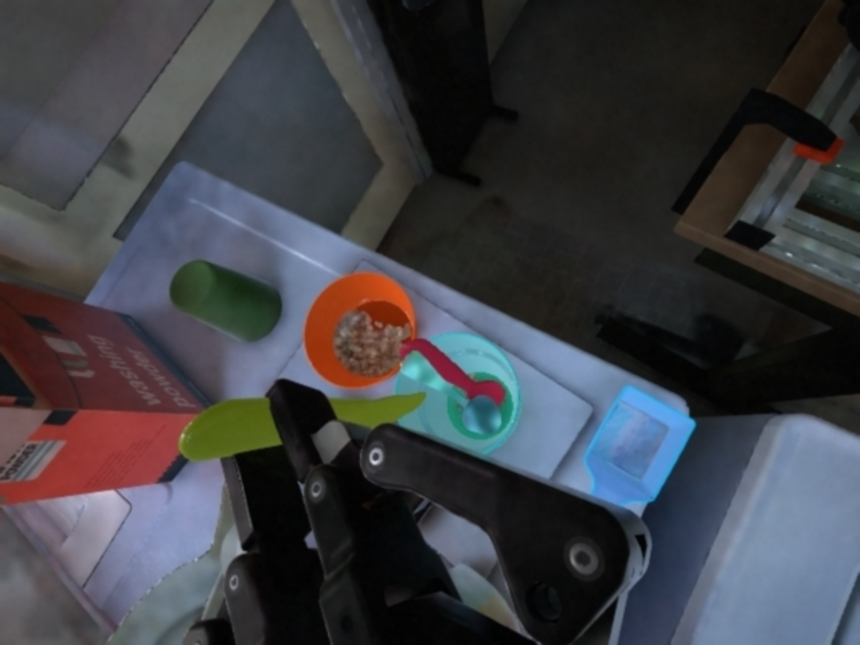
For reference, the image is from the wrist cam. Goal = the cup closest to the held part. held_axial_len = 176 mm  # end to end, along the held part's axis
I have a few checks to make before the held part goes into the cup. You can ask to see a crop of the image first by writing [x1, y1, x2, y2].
[270, 300, 580, 610]
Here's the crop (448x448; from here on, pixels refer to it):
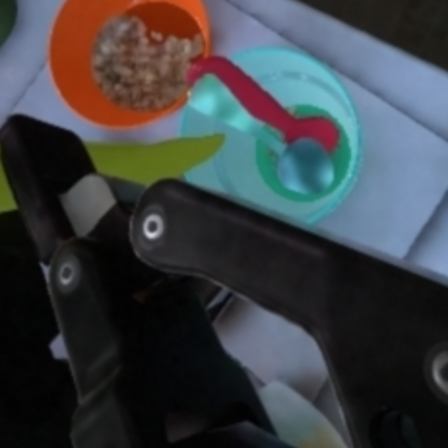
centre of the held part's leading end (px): [219, 148]
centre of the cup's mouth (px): [265, 137]
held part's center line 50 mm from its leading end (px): [173, 152]
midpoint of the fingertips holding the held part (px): [3, 172]
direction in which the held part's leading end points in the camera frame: [0.33, 0.15, 0.93]

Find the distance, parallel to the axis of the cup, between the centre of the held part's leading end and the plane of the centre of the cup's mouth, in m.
Can't tell exactly when looking along the axis: about 0.0000 to 0.0190 m. A side view would help.
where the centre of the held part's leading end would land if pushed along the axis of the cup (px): [223, 149]

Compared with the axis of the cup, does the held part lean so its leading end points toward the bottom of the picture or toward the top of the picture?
up

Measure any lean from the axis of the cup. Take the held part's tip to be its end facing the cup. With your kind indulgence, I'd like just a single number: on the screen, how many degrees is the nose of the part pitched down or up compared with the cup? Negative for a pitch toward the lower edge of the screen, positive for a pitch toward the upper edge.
+5°

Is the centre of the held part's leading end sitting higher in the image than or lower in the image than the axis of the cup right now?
lower

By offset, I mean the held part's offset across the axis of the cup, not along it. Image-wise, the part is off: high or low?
Low

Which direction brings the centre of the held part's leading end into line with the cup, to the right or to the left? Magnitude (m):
right, 0.0207 m

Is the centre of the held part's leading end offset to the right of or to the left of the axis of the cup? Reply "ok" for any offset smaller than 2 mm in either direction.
left
